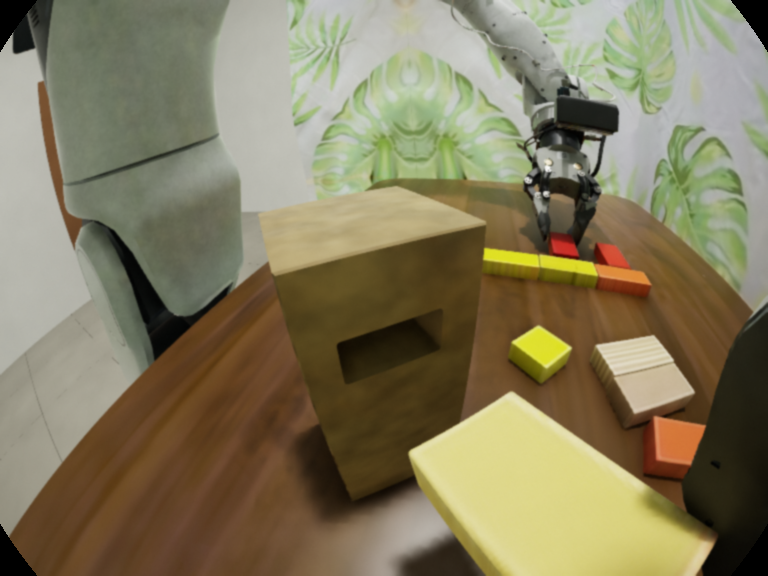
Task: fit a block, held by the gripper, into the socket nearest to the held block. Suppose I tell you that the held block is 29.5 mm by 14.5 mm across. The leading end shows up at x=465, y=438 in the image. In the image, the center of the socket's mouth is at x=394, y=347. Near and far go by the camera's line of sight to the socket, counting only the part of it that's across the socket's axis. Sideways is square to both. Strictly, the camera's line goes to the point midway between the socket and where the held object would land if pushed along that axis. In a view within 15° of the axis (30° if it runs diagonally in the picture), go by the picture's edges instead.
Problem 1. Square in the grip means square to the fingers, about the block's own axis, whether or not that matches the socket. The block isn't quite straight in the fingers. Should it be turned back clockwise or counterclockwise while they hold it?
It should be turned back clockwise, 6 degrees.

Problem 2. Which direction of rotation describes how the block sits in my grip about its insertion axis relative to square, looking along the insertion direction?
Counterclockwise

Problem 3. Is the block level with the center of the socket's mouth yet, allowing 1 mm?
No
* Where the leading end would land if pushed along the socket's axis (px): x=411, y=369

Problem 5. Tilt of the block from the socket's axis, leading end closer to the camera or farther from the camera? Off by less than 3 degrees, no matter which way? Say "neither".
Farther

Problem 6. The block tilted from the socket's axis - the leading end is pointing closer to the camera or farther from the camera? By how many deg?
Farther, 12 degrees

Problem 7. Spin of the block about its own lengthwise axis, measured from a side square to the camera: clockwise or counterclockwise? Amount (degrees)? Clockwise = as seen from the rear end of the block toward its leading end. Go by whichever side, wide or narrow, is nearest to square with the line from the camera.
Clockwise, 22 degrees
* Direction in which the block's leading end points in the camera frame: [-0.38, -0.24, 0.89]
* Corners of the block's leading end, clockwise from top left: x=405, y=450, x=511, y=388, x=511, y=426, x=417, y=483

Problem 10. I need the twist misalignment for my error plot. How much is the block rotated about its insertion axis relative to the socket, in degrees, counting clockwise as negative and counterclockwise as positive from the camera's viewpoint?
5°

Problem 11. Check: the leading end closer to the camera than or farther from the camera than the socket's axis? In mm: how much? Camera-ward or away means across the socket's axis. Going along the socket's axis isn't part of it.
Farther, 12.0 mm

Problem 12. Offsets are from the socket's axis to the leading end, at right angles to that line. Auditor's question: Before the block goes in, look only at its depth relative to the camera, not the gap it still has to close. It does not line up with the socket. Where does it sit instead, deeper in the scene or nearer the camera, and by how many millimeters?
Deeper in the scene, 12.0 mm
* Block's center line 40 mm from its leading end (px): x=585, y=553
